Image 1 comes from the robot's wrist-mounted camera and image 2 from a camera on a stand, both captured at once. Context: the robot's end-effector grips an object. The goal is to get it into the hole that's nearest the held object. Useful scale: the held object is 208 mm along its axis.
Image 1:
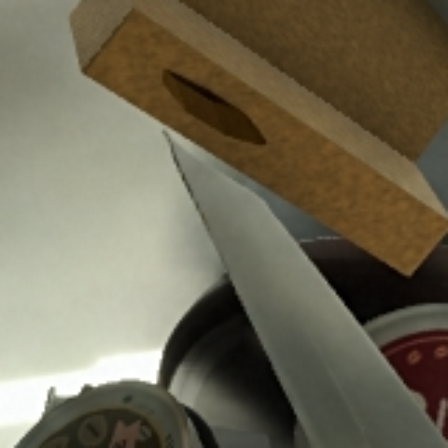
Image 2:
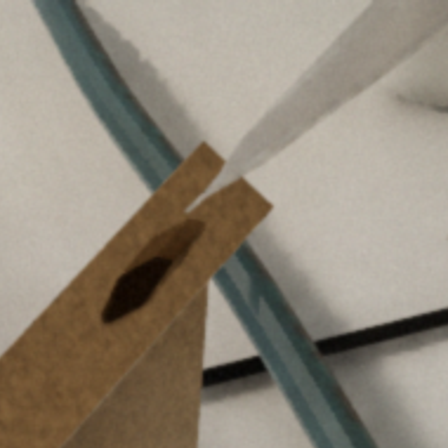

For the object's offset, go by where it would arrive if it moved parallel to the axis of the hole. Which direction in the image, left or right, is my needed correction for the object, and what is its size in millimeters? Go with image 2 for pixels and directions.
Left, 1.7 mm

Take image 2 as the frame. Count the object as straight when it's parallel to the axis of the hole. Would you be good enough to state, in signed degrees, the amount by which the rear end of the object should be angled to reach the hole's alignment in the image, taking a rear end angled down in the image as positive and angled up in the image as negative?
-3°

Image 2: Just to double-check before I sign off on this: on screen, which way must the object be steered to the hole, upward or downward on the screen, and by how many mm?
Downward, 3.4 mm

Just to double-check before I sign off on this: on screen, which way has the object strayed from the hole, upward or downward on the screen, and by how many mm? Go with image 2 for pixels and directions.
Upward, 3.4 mm

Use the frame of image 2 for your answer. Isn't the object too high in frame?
Yes

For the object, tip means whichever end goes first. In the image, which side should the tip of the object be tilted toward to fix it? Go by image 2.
Right

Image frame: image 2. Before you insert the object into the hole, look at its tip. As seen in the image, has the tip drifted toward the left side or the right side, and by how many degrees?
The left side, 3 degrees
